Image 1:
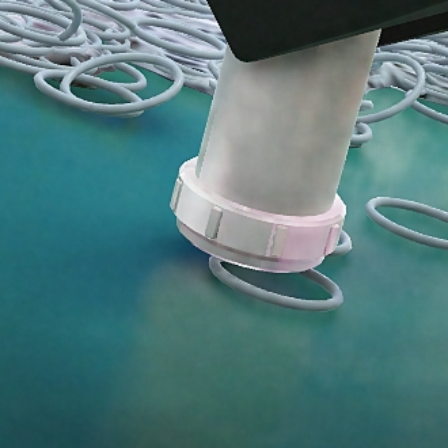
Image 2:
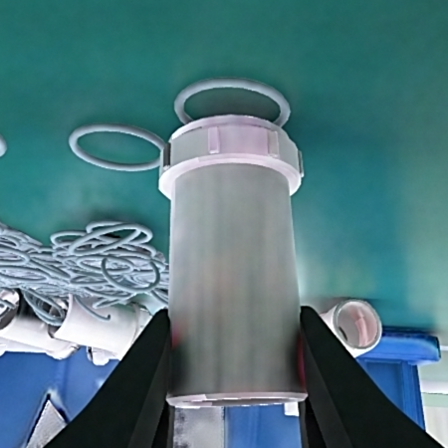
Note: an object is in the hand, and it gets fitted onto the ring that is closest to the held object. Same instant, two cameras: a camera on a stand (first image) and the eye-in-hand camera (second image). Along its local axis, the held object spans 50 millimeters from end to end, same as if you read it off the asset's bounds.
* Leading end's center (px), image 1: [249, 241]
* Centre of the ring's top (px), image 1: [277, 275]
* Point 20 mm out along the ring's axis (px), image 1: [311, 168]
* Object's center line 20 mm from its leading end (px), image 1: [277, 136]
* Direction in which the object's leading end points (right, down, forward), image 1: [-0.24, 0.90, 0.37]
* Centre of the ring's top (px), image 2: [231, 114]
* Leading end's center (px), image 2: [228, 143]
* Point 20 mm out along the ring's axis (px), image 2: [226, 205]
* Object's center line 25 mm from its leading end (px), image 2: [232, 256]
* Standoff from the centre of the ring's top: 3 mm
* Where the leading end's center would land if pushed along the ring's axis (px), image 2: [229, 132]
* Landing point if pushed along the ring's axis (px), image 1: [245, 256]

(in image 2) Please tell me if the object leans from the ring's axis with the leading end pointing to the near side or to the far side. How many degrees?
Far side, 1°

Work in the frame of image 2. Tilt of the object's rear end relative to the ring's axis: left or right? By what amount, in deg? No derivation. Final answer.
Right, 5°

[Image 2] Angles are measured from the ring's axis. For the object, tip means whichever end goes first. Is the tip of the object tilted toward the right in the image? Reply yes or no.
no

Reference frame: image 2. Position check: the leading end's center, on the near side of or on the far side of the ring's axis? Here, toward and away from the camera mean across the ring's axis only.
Far side

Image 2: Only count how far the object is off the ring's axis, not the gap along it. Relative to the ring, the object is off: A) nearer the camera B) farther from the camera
B
